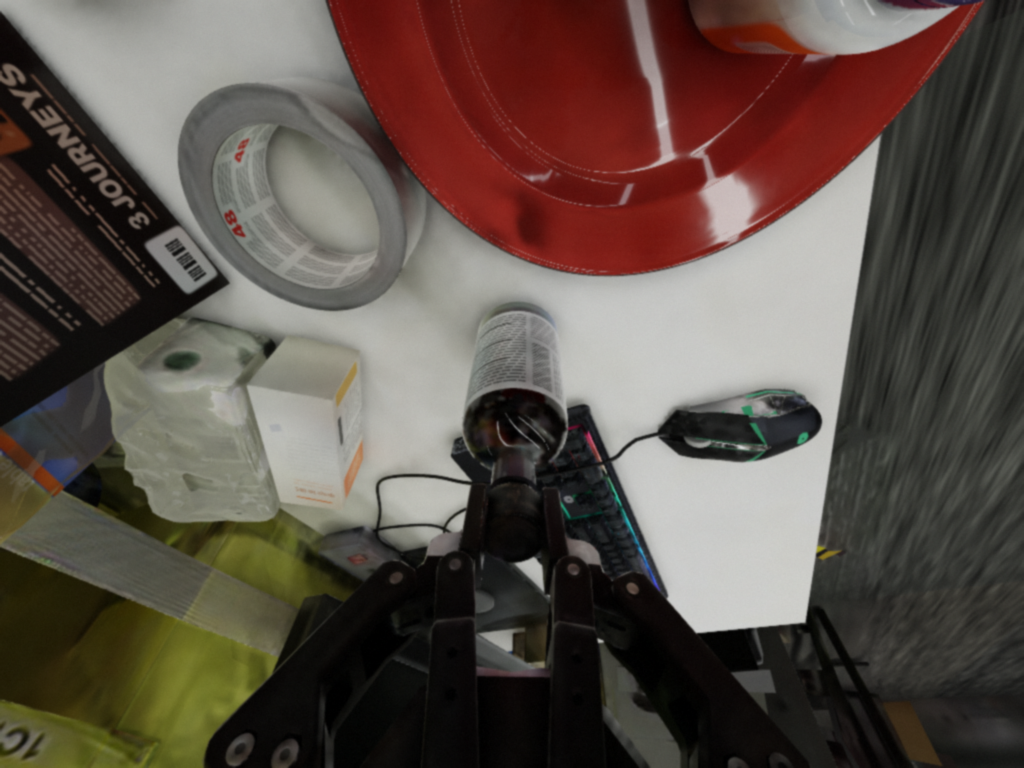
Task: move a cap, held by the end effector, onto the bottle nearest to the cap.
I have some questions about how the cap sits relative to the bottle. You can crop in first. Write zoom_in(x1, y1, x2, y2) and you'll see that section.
zoom_in(440, 430, 580, 570)
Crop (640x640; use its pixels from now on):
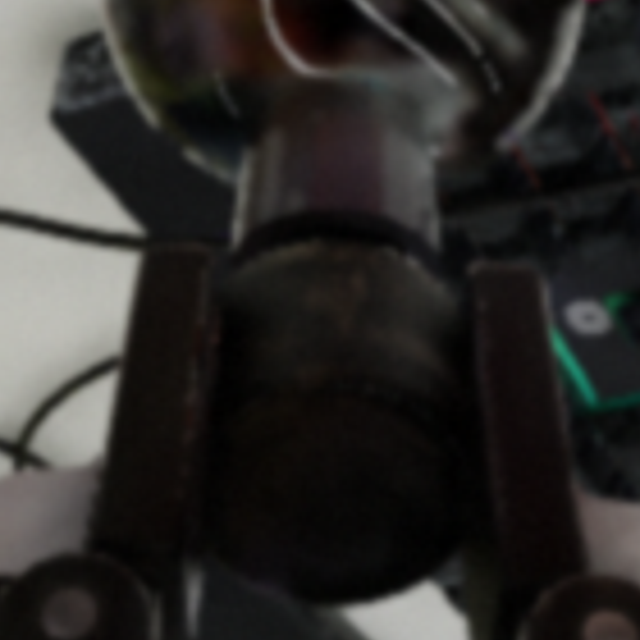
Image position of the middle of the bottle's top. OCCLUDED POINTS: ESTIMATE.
(335, 270)
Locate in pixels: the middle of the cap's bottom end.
(332, 351)
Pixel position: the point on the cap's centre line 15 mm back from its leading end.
(331, 458)
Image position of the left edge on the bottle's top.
(229, 266)
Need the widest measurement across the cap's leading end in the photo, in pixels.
271
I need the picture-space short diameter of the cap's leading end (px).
220
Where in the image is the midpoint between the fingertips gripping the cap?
(334, 321)
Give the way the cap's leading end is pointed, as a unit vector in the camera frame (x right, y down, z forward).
[0.01, -0.35, 0.94]
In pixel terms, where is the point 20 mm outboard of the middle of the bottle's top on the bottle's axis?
(330, 449)
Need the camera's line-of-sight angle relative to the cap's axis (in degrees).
38.1
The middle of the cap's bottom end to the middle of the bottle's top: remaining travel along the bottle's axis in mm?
11.6 mm
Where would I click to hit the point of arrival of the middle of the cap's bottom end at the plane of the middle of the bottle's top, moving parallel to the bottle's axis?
(335, 251)
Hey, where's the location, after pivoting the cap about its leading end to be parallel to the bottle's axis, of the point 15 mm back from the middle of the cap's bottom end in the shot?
(328, 497)
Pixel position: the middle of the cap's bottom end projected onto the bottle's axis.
(332, 370)
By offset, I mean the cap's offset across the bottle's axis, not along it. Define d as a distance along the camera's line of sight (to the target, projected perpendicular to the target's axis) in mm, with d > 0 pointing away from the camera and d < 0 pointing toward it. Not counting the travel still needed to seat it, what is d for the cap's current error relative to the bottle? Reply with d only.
-3.5
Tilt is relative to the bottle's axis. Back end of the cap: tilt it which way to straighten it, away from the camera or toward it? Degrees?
Away from the camera, 21.4°
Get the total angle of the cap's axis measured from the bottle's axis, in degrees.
21.4
